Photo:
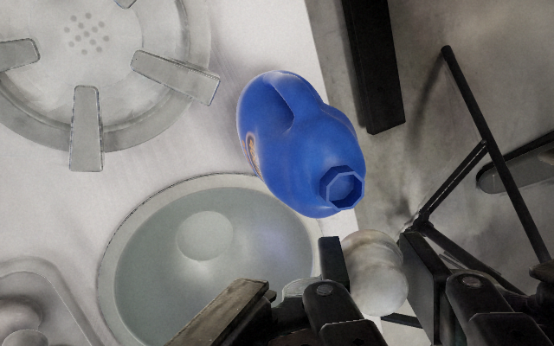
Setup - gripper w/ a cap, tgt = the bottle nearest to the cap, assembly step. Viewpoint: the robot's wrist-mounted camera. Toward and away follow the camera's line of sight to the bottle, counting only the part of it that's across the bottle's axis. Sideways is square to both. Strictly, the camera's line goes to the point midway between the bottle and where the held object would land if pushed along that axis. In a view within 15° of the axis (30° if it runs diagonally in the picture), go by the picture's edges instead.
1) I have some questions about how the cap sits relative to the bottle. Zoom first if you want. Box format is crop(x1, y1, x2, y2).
crop(210, 106, 450, 346)
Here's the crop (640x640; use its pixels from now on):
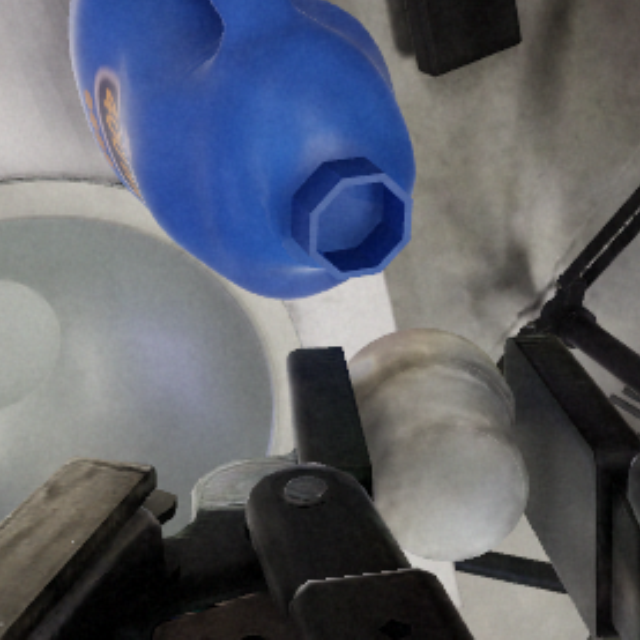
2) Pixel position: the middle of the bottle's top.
(361, 227)
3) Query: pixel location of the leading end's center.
(417, 409)
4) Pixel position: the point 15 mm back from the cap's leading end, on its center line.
(437, 460)
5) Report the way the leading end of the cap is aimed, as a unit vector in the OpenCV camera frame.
[0.02, -0.25, 0.97]
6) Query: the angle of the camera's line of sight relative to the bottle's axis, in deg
36
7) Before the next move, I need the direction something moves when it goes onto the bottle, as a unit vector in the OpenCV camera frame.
[-0.30, -0.37, 0.88]
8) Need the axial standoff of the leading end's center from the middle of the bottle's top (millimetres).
39.6
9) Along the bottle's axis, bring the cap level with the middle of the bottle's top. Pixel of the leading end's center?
(306, 283)
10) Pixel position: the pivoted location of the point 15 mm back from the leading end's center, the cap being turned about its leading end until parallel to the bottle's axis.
(471, 471)
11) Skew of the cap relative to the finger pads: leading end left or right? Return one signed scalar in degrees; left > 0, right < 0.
-1
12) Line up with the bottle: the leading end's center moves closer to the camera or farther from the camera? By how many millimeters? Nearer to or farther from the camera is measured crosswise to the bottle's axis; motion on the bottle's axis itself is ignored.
0.4 mm closer
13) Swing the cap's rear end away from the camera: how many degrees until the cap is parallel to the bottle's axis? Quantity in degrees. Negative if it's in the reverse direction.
18
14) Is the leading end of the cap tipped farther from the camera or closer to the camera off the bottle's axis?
farther
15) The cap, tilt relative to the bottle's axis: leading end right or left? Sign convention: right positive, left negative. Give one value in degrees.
8
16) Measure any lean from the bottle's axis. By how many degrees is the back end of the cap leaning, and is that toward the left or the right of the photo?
8°, toward the left.
